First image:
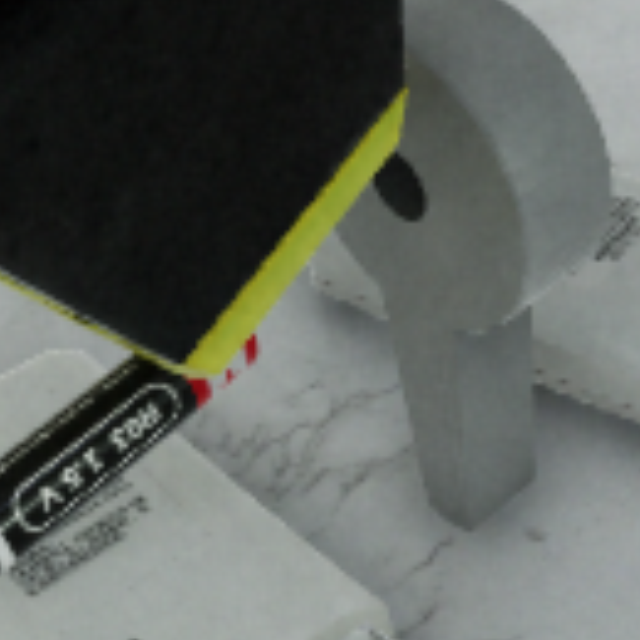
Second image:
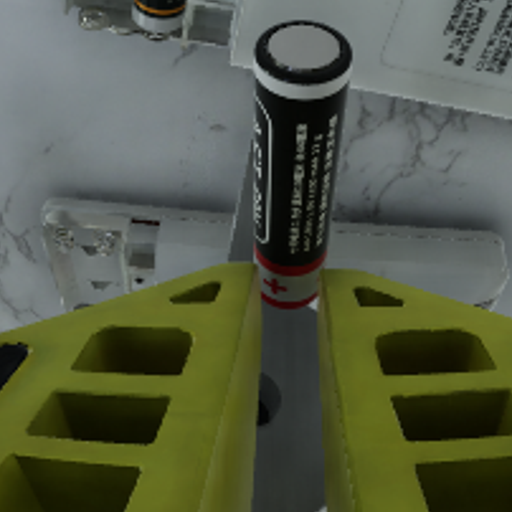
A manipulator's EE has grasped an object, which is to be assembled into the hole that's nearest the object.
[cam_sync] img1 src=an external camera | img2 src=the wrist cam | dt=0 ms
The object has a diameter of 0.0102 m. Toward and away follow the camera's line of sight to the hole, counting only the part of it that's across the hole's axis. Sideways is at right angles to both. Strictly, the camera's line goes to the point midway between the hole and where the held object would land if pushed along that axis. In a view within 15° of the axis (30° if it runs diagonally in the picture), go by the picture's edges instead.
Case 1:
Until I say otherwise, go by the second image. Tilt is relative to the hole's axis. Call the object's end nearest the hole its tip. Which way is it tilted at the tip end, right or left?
right
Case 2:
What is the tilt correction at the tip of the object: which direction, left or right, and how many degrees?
Left, 10°
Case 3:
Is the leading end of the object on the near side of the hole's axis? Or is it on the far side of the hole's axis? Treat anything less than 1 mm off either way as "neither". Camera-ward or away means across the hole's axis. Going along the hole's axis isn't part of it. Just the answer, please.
far side
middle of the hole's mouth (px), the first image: (397, 185)
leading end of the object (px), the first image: (236, 324)
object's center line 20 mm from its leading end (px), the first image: (122, 416)
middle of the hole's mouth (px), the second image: (250, 397)
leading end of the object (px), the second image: (287, 285)
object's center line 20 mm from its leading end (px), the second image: (293, 200)
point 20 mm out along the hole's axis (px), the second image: (272, 347)
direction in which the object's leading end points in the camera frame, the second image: [-0.03, 0.72, 0.70]
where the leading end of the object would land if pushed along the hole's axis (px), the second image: (254, 367)
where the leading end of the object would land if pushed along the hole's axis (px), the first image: (401, 220)
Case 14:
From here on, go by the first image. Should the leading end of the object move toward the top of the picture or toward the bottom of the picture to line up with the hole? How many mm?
4.4 mm up
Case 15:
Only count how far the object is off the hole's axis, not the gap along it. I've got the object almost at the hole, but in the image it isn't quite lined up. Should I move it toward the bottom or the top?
top
